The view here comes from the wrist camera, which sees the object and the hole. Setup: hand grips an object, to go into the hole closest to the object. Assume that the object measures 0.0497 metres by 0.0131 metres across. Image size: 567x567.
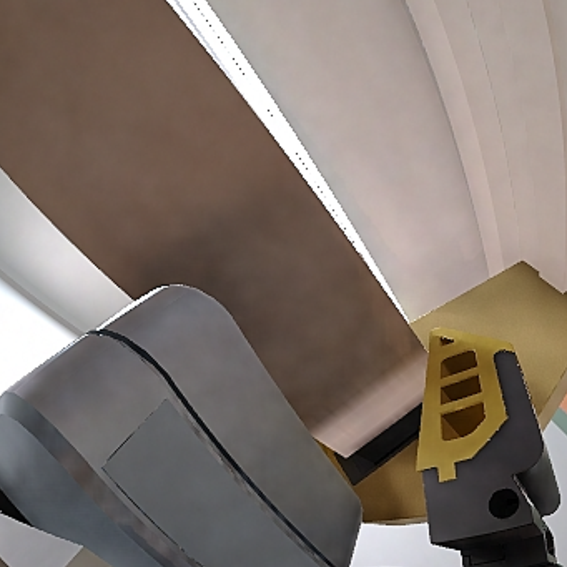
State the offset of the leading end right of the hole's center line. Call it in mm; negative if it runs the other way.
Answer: -4.2
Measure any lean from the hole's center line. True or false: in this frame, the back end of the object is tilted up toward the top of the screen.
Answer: True
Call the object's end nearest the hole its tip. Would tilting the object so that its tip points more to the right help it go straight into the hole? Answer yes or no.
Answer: no
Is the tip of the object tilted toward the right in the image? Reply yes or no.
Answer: yes
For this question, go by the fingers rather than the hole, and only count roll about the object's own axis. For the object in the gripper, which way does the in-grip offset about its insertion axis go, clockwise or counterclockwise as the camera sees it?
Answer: counterclockwise
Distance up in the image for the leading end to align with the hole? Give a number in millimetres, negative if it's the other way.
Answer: -5.0
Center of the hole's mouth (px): (403,423)
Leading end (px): (389,410)
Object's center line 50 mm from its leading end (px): (317,339)
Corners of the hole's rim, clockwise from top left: (345,448), (442,371), (464,394), (362,475)
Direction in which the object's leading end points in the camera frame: [0.51, 0.61, 0.61]
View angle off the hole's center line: 23°
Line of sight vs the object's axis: 37°
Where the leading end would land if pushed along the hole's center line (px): (392,413)
